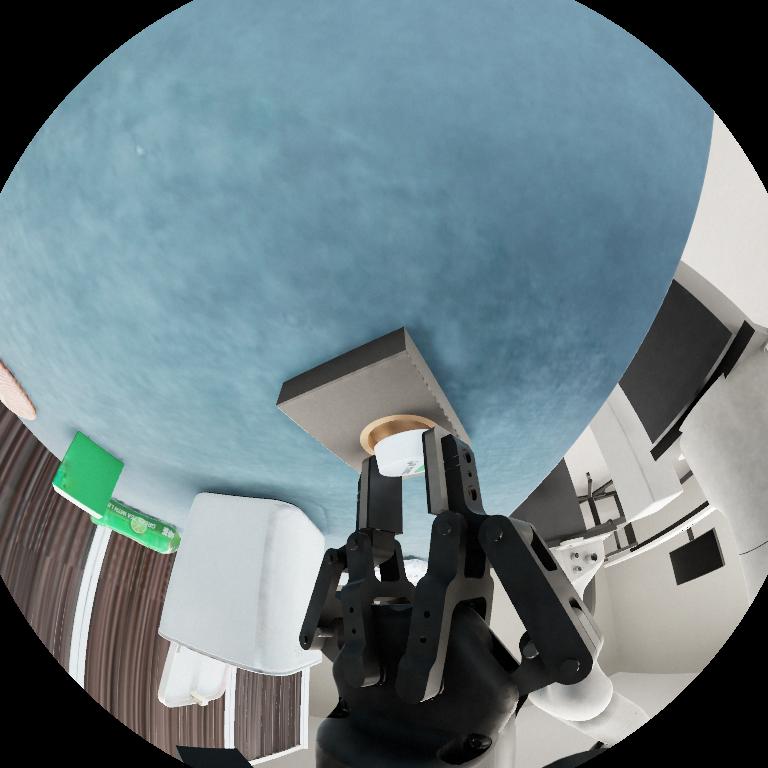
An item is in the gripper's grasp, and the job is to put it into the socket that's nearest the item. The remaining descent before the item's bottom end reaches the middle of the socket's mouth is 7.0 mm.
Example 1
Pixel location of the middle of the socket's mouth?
[401, 440]
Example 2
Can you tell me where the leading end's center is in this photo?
[408, 442]
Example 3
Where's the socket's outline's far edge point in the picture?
[403, 458]
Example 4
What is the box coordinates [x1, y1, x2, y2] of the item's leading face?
[374, 428, 441, 454]
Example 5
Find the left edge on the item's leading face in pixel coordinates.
[374, 449]
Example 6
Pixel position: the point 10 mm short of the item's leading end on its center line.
[412, 462]
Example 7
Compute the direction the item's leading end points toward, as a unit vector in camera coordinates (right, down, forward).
[-0.17, -0.85, 0.50]
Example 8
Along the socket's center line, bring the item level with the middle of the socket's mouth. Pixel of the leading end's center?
[407, 431]
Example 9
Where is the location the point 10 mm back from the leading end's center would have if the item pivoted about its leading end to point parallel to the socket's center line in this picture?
[409, 460]
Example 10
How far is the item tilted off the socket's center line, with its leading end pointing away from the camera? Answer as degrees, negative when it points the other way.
-15
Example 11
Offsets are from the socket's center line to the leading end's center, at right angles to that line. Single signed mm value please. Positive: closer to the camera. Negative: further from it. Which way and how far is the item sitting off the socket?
8.4
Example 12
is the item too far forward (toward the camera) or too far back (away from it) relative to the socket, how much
too far forward, 8.4 mm
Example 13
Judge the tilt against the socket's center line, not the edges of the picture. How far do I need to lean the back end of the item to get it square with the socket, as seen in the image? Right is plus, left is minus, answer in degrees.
-9°
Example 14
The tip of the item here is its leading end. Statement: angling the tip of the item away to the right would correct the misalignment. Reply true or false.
true
